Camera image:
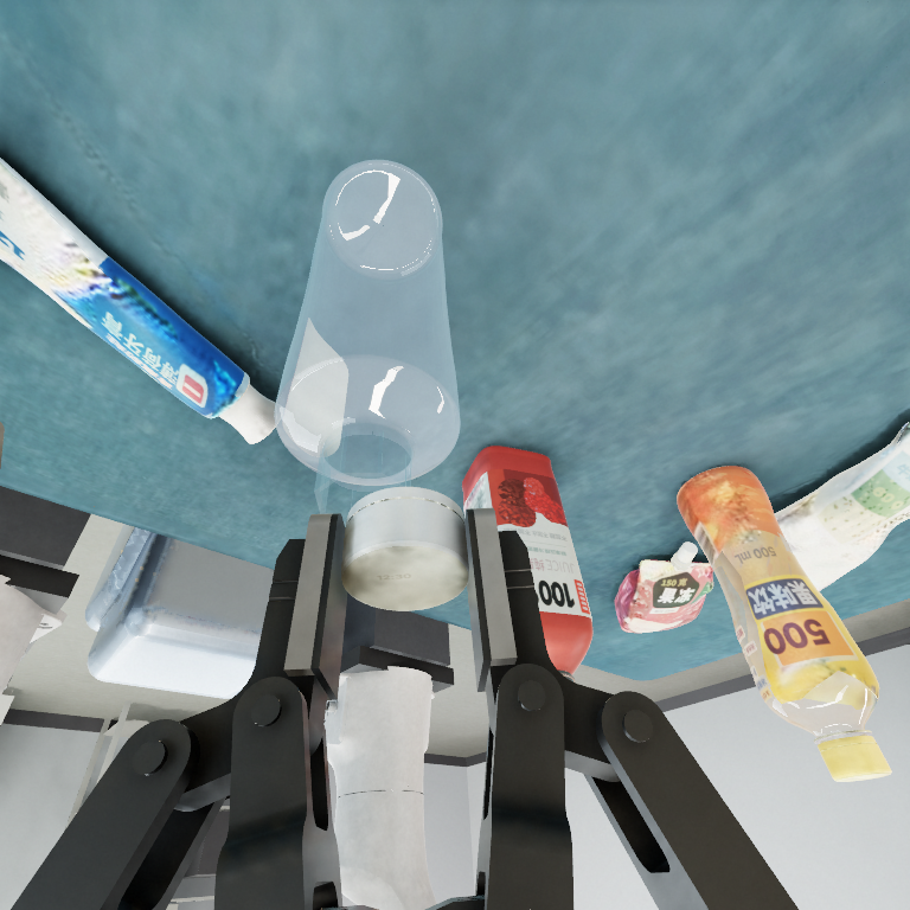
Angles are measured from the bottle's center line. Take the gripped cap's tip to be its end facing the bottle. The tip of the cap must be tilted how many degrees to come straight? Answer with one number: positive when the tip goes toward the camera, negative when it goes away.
+3°
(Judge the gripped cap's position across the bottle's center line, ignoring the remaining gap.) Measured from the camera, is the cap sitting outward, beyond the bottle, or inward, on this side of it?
Outward
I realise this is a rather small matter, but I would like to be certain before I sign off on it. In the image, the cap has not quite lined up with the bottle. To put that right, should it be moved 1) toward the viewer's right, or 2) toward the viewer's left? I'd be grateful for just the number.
2
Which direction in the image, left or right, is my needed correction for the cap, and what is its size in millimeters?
Left, 11.3 mm
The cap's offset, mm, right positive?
11.3 mm
